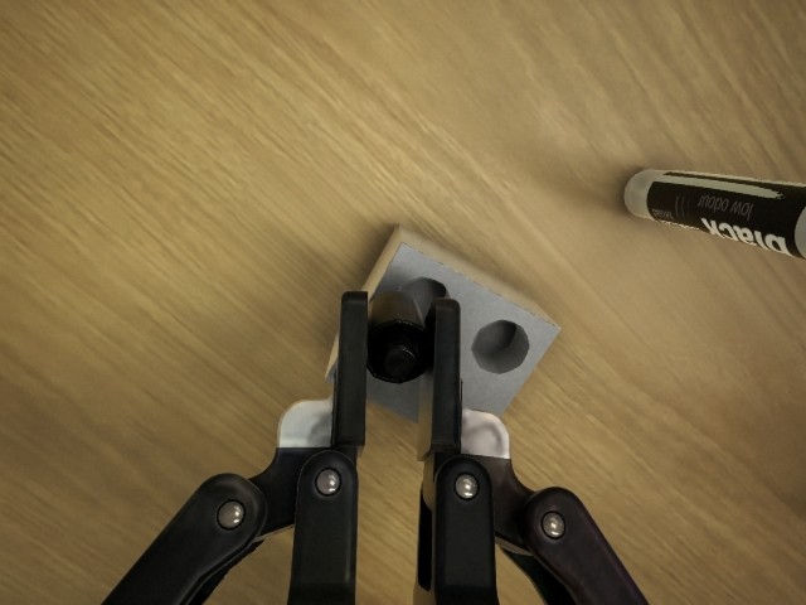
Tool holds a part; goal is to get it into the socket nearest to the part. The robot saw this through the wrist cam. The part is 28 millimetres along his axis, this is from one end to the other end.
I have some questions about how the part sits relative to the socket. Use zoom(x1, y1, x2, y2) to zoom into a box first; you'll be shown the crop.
zoom(240, 200, 440, 400)
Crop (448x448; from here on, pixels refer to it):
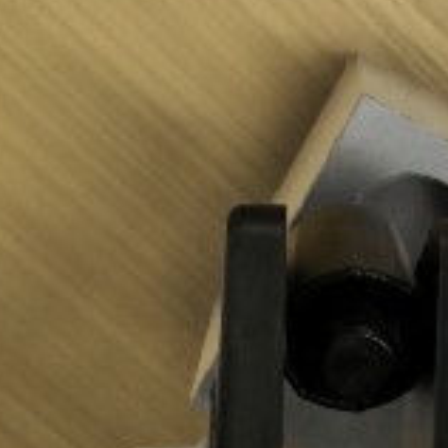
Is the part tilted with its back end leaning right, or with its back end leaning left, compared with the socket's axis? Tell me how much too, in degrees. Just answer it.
Right, 1 degree
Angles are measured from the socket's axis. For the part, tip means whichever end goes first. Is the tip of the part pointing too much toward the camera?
Yes
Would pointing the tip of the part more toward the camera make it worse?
Yes
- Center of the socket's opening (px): (409, 238)
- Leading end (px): (343, 260)
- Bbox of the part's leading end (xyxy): [281, 202, 405, 315]
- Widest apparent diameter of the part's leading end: 125 px
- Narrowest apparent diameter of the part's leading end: 113 px
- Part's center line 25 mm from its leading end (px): (355, 354)
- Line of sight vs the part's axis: 25 degrees
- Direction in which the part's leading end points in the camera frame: [-0.07, -0.39, 0.92]
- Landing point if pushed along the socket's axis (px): (342, 232)
